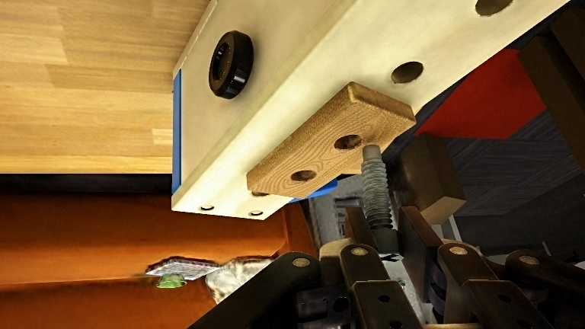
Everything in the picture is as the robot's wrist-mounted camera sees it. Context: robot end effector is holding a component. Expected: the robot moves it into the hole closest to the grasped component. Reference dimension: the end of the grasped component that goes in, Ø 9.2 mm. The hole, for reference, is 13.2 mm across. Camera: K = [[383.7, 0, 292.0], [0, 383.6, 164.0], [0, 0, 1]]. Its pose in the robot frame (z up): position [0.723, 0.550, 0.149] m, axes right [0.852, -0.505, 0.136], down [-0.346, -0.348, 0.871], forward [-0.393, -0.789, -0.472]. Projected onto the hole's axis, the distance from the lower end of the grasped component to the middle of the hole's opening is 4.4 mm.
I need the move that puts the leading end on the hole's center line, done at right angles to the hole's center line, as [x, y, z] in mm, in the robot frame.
[-8.7, 5.1, 0.0]
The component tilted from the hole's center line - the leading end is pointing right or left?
Right
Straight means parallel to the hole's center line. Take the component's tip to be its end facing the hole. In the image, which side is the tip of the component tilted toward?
Right
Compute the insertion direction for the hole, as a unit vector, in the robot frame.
[0.00, 0.00, -1.00]
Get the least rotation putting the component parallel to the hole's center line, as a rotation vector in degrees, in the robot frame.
[3, 7, 0]
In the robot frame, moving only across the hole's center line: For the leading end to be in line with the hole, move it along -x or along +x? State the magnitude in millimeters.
8.7 mm -x
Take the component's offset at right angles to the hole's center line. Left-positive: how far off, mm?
-9.7 mm
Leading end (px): (371, 148)
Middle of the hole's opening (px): (348, 142)
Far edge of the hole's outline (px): (350, 149)
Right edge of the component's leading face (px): (380, 147)
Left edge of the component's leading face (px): (362, 149)
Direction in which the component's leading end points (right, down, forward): [0.00, -0.89, 0.46]
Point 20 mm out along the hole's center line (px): (357, 180)
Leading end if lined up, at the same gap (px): (350, 150)
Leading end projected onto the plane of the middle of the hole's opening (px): (368, 140)
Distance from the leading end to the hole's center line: 10.0 mm
